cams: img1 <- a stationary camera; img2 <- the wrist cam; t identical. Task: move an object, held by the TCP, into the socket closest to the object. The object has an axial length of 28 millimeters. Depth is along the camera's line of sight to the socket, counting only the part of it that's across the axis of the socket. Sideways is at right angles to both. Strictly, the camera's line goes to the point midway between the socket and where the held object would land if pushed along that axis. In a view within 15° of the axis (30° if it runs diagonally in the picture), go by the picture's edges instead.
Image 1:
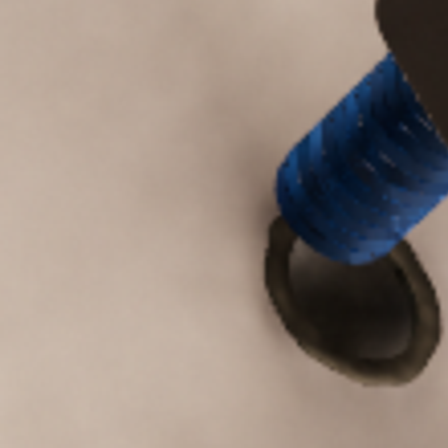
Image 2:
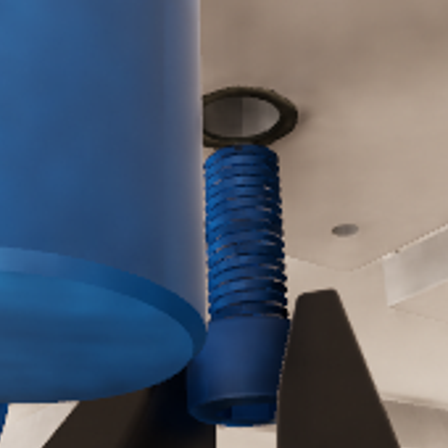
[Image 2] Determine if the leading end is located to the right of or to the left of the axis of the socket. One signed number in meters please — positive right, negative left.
0.0001
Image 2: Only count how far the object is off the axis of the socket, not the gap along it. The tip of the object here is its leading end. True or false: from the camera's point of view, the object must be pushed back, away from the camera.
False
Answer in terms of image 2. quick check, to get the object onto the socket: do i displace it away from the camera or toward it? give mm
toward the camera, 4.6 mm
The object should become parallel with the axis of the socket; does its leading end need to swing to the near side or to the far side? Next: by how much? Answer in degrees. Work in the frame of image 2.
1 deg to the far side
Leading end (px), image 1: [334, 205]
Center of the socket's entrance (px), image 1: [353, 291]
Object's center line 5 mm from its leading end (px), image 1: [380, 160]
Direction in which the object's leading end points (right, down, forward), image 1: [-0.53, 0.46, 0.71]
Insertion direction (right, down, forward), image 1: [-0.54, 0.45, 0.71]
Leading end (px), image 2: [241, 161]
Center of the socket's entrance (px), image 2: [238, 120]
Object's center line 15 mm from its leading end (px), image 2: [246, 288]
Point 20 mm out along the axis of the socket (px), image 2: [246, 295]
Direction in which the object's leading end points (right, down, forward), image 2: [-0.04, -0.92, 0.39]
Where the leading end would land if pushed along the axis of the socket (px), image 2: [240, 143]
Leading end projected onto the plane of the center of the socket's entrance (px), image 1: [312, 225]
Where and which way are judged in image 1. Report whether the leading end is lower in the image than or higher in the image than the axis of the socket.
Higher
